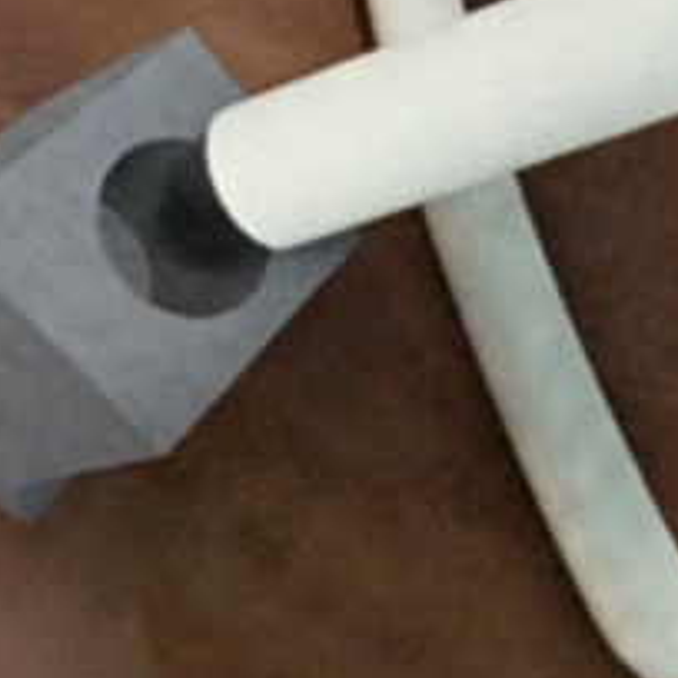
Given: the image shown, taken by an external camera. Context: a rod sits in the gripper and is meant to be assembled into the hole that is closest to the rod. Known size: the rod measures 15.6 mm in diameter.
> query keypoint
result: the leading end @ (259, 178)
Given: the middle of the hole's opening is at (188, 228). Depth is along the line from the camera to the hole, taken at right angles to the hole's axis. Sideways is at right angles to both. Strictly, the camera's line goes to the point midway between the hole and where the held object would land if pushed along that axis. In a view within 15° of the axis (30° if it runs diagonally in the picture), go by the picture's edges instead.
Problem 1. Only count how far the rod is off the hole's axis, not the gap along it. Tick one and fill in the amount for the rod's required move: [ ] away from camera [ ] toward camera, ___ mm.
Toward camera, 6.6 mm
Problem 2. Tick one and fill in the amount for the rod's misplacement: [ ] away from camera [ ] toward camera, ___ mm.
Away from camera, 6.6 mm
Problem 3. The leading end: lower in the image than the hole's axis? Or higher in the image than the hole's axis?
higher
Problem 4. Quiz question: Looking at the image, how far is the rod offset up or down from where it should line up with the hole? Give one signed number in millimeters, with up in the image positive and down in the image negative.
+2.1 mm
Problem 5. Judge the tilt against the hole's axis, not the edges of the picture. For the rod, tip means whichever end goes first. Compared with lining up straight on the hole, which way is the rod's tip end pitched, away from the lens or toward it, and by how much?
Toward the lens, 19°
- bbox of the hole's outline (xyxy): [96, 138, 270, 317]
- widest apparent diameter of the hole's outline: 192 px
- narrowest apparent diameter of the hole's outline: 160 px
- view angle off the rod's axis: 56°
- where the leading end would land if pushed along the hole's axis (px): (229, 190)
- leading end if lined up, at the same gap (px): (218, 216)
